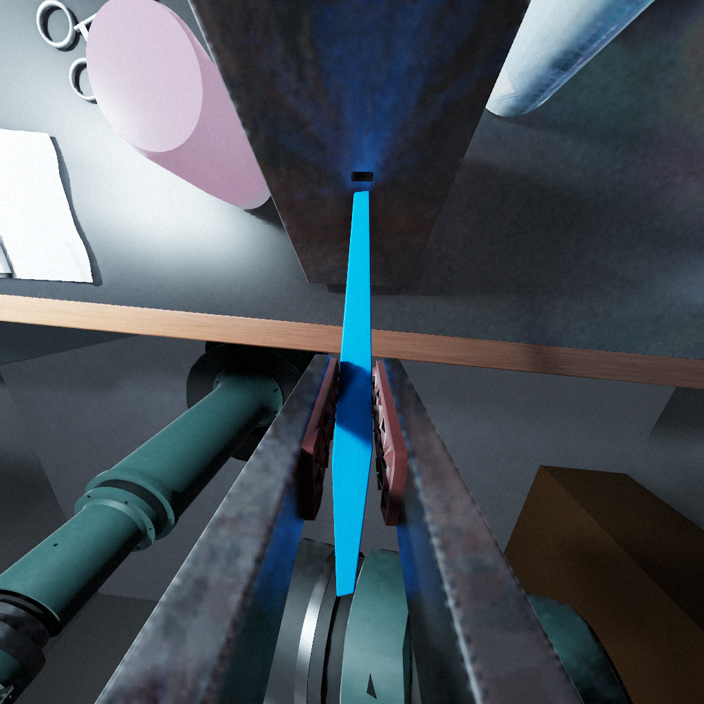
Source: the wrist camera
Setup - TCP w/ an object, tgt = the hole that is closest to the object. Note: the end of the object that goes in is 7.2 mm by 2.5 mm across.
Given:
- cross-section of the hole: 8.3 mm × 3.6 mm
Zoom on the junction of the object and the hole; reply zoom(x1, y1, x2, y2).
zoom(300, 150, 430, 280)
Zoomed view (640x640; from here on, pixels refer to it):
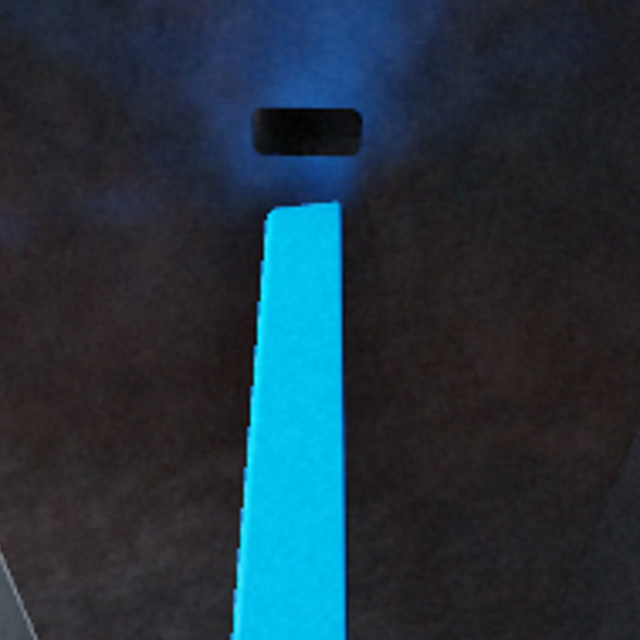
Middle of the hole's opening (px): [306, 132]
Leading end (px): [305, 211]
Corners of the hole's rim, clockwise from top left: [250, 106], [362, 108], [359, 156], [252, 154]
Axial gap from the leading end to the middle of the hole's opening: 1.6 mm
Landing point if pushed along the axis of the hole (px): [306, 195]
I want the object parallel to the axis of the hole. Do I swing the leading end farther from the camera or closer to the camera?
Farther
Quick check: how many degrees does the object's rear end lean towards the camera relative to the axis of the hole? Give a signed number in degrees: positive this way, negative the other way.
-5
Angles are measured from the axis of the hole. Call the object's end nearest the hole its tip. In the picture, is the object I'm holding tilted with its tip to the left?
Yes
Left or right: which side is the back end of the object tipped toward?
Right
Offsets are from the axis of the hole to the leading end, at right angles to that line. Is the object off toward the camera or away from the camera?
away from the camera
